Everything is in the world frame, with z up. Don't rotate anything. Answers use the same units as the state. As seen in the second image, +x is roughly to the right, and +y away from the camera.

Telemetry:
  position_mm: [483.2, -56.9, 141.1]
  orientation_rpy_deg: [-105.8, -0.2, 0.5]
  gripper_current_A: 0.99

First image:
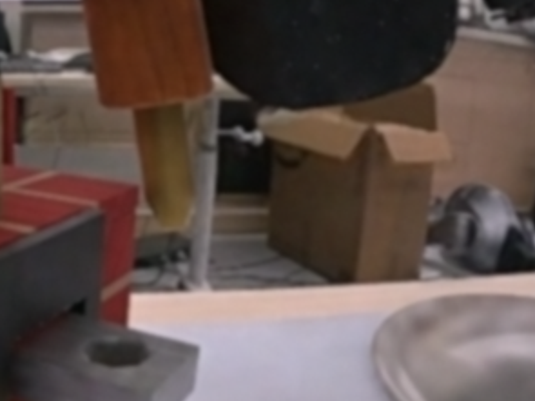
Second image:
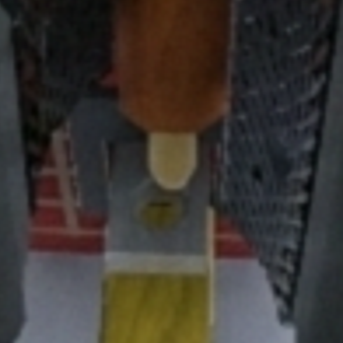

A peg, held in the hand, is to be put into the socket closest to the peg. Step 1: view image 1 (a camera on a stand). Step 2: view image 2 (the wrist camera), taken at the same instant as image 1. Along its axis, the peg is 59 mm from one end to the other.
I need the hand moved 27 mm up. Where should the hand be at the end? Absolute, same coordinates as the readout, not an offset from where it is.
[483.2, -56.9, 168.1]
